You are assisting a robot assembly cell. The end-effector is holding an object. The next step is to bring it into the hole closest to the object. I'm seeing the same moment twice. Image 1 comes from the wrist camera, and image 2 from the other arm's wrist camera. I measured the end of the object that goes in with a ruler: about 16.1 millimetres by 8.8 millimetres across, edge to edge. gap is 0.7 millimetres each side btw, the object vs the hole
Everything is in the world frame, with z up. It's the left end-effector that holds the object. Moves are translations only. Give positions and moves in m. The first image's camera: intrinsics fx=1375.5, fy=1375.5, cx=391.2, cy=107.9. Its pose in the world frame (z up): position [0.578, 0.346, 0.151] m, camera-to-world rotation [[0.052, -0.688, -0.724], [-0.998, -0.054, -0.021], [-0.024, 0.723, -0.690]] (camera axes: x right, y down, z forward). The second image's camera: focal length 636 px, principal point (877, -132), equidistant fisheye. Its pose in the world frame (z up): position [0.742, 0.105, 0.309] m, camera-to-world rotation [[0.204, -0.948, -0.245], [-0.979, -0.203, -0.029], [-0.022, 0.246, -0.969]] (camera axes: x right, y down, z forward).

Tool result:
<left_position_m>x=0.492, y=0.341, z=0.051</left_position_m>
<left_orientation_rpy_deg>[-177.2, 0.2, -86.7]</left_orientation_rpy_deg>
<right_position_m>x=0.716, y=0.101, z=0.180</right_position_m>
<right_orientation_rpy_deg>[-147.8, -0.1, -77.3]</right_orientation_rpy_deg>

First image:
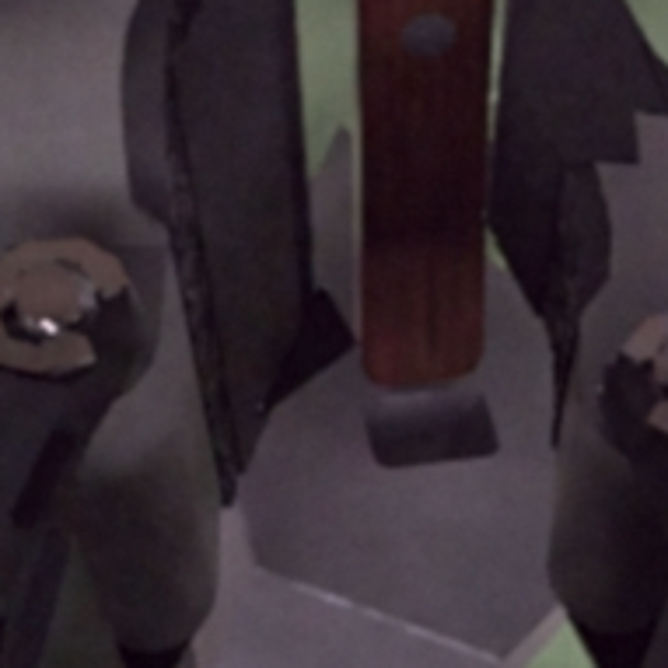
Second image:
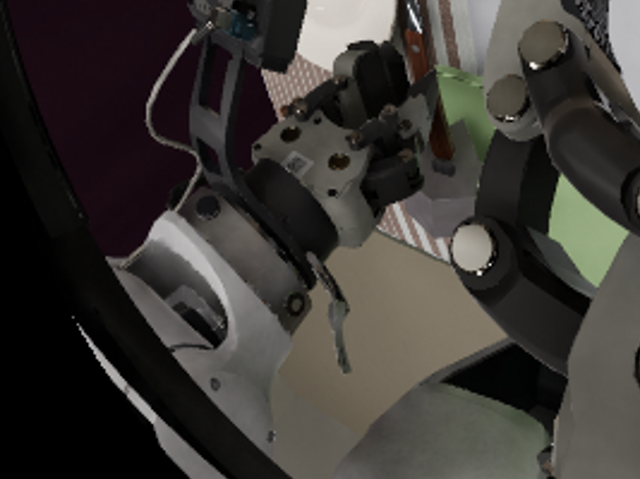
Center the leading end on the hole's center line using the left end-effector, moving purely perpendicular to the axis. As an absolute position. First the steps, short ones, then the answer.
Now at x=0.492, y=0.341, z=0.051
Move by x=0.000, y=-0.003, z=0.007
x: 0.492 + 0.000 = 0.492
y: 0.341 - 0.003 = 0.338
z: 0.051 + 0.007 = 0.058
Answer: x=0.492, y=0.338, z=0.058

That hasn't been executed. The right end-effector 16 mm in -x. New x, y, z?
x=0.700, y=0.101, z=0.180
